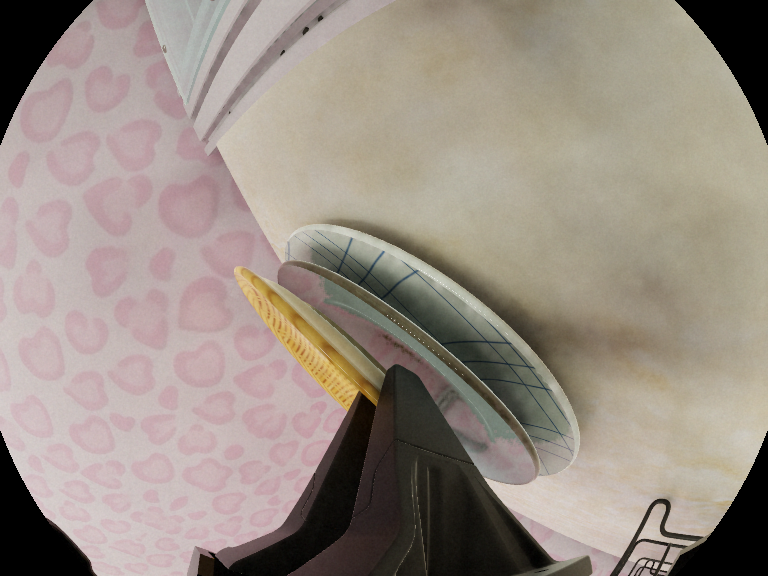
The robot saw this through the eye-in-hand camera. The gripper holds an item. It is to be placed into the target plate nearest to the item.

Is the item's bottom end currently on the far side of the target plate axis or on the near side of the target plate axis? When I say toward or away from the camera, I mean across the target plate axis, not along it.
Near side

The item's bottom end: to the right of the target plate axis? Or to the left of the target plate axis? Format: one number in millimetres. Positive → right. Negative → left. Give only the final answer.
-27.5

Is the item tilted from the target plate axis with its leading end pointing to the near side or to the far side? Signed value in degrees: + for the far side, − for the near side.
0
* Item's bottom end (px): (355, 369)
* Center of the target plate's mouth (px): (389, 395)
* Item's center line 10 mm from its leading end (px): (344, 381)
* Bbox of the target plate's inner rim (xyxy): [281, 270, 530, 482]
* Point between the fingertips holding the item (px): (387, 384)
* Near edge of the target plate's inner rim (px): (443, 365)
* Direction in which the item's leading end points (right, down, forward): [0.66, -0.62, 0.43]
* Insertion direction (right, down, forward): [0.65, -0.62, 0.43]
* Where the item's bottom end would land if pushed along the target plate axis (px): (363, 361)
